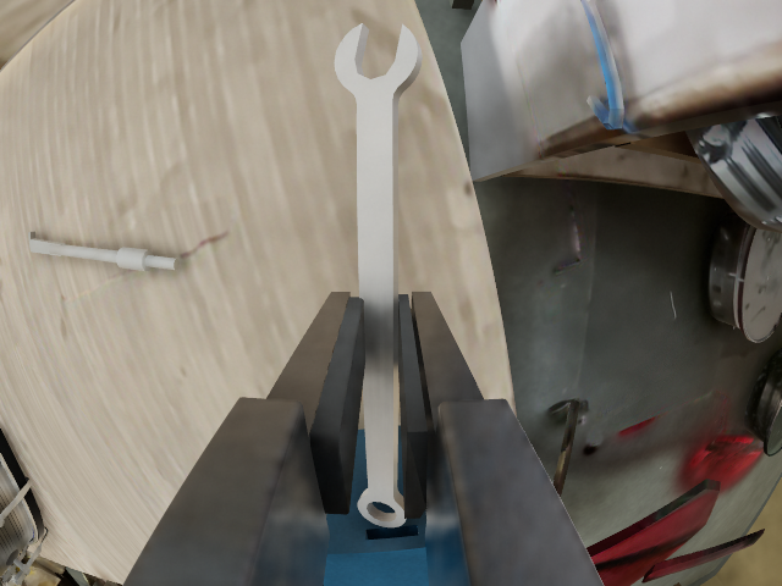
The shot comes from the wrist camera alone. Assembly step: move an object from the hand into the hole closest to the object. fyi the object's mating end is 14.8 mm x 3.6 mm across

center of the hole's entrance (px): (391, 532)
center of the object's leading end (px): (384, 522)
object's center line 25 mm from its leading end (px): (382, 466)
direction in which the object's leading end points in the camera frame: [0.01, 0.96, 0.27]
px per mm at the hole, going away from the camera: 2.4
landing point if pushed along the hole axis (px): (384, 525)
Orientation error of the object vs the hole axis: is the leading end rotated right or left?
left
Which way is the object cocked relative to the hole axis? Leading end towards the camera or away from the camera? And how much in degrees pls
4 degrees away
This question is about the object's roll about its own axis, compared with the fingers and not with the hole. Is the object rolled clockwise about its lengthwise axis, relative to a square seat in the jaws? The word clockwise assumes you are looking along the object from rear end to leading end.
yes
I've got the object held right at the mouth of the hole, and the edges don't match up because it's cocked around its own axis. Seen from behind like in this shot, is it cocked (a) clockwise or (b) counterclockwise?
a
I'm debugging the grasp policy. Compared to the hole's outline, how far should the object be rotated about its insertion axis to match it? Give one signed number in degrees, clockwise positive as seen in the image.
-21°
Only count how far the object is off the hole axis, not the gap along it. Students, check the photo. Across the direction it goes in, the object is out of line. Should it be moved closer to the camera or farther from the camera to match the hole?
Closer
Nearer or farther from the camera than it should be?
farther
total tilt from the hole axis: 6 degrees
